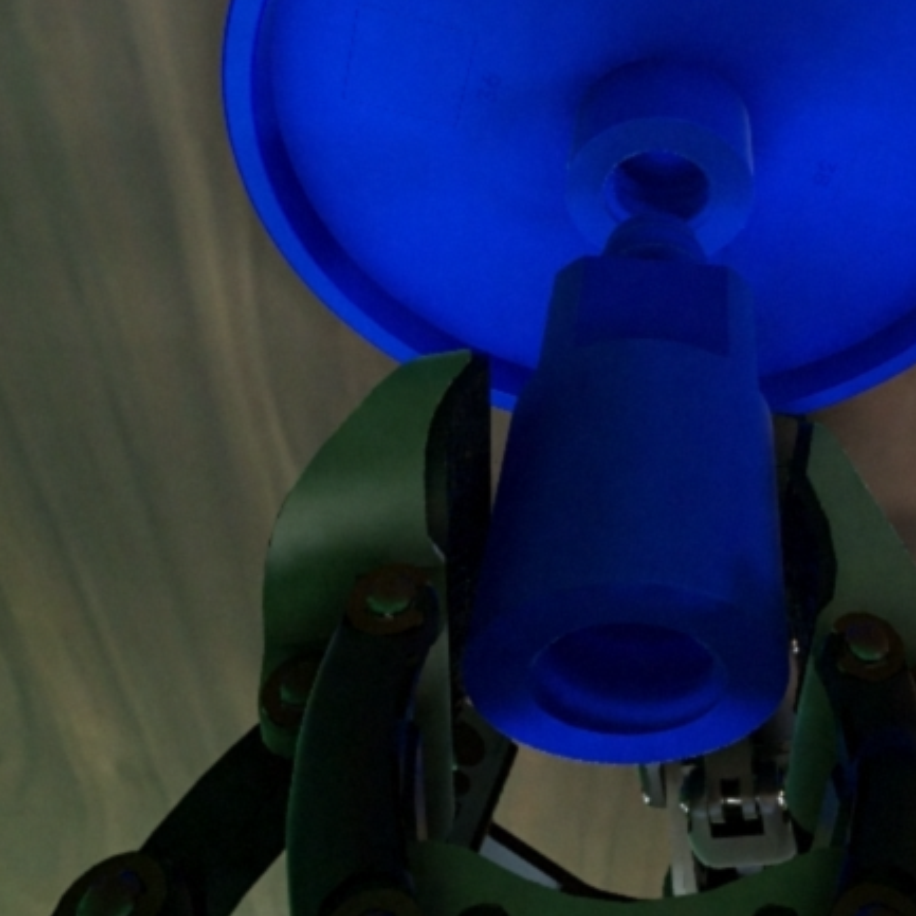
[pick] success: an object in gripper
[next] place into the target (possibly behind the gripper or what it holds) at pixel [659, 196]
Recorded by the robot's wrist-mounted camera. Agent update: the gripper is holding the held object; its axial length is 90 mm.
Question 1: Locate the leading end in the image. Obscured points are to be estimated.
(654, 241)
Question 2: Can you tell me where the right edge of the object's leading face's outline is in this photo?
(697, 243)
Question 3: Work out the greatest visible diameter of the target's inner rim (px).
113 px
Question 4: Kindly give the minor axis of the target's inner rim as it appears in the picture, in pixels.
88 px
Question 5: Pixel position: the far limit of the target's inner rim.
(657, 239)
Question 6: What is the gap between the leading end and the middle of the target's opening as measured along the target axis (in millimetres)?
24 mm
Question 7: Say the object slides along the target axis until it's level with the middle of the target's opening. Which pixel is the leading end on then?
(658, 169)
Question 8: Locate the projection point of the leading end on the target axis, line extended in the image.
(655, 269)
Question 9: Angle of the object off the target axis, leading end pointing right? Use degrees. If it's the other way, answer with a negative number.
0
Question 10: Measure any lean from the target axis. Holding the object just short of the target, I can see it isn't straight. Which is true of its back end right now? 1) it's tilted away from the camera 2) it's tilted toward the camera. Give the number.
2
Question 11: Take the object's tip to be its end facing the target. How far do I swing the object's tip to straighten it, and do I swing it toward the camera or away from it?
2°, toward the camera
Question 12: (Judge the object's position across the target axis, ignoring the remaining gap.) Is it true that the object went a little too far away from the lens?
No
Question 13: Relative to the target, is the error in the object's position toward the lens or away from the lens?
Toward the lens
